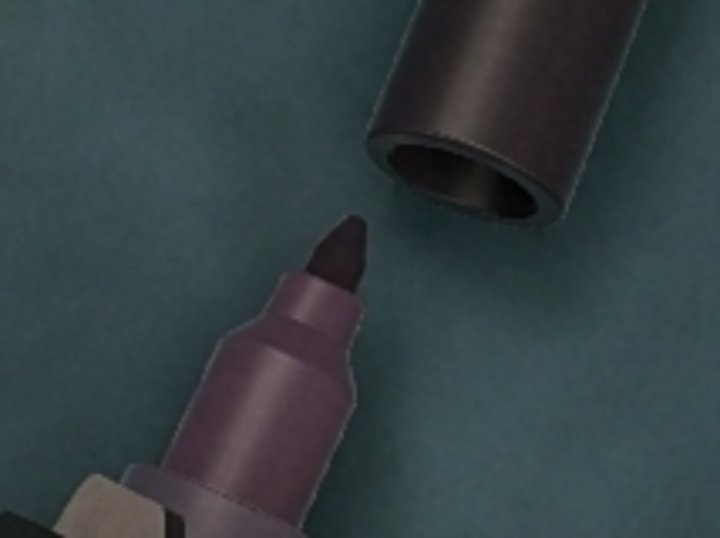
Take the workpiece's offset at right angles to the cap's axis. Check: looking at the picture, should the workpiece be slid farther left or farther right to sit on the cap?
Farther right

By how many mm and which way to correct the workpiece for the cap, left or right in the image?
6.7 mm right

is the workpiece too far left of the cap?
yes

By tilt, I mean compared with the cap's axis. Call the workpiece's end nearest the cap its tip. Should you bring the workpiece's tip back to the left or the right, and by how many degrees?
The left, 3°

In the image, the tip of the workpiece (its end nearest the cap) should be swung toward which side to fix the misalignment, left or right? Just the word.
left

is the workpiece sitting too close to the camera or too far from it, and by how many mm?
too close to the camera, 4.0 mm

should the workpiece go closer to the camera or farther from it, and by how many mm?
farther from the camera, 4.0 mm

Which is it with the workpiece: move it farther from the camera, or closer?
Move it farther from the camera, 4.0 mm.
